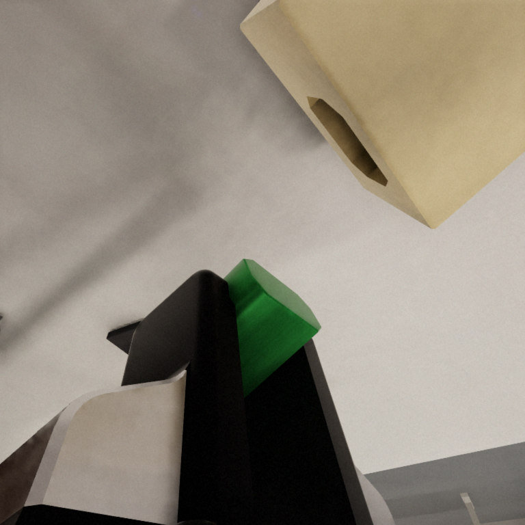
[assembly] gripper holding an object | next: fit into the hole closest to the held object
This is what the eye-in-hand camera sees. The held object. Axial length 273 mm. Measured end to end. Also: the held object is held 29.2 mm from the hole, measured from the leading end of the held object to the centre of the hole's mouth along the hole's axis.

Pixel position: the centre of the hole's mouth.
(347, 143)

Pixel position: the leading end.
(284, 294)

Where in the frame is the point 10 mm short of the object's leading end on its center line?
(248, 328)

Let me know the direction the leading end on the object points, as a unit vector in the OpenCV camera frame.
[0.69, -0.69, -0.20]

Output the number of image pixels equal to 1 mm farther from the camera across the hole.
1.2

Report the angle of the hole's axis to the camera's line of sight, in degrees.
78

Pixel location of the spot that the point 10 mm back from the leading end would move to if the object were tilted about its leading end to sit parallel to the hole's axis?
(247, 328)

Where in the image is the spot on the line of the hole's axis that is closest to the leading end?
(250, 240)

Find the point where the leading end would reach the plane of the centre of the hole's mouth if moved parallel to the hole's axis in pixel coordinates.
(408, 180)

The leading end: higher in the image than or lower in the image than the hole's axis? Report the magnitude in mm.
12.9 mm lower

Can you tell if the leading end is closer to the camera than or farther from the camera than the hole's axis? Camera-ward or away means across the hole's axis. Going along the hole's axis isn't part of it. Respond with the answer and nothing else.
closer

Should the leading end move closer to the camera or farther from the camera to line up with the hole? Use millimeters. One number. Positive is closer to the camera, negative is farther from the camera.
-12.9
